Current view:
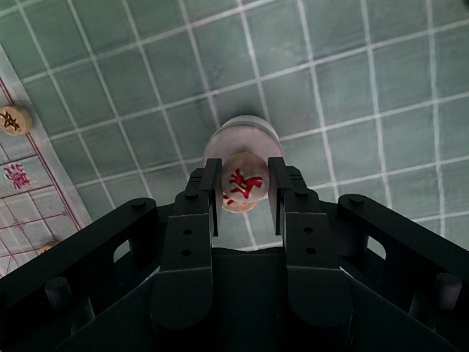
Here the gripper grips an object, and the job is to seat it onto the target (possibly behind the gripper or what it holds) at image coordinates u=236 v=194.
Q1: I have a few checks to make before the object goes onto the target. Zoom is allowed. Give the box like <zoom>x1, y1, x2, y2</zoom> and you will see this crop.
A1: <zoom>170, 80, 340, 250</zoom>
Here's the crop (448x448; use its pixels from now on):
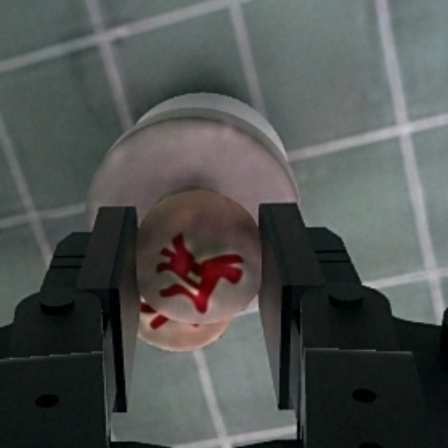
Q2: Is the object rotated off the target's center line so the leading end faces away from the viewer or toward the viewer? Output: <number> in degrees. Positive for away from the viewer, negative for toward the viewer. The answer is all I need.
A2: -5
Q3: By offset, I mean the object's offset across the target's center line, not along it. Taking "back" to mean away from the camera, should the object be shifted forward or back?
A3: back
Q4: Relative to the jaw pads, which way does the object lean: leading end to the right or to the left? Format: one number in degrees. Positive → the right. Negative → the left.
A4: 0
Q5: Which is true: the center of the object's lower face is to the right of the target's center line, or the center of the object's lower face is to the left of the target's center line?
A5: Right
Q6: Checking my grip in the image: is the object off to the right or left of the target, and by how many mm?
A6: Right, 2.0 mm
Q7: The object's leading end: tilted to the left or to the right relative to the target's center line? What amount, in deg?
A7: Left, 7°
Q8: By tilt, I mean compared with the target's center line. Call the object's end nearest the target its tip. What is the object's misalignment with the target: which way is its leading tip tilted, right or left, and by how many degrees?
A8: Left, 7 degrees
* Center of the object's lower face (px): (198, 246)
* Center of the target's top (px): (175, 301)
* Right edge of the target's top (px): (233, 315)
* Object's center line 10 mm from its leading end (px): (198, 271)
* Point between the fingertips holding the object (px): (199, 266)
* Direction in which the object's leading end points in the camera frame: [0.02, -0.49, 0.87]
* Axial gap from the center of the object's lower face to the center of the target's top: 5.3 mm
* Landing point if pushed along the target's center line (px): (200, 236)
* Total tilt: 8°
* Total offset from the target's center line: 15.9 mm
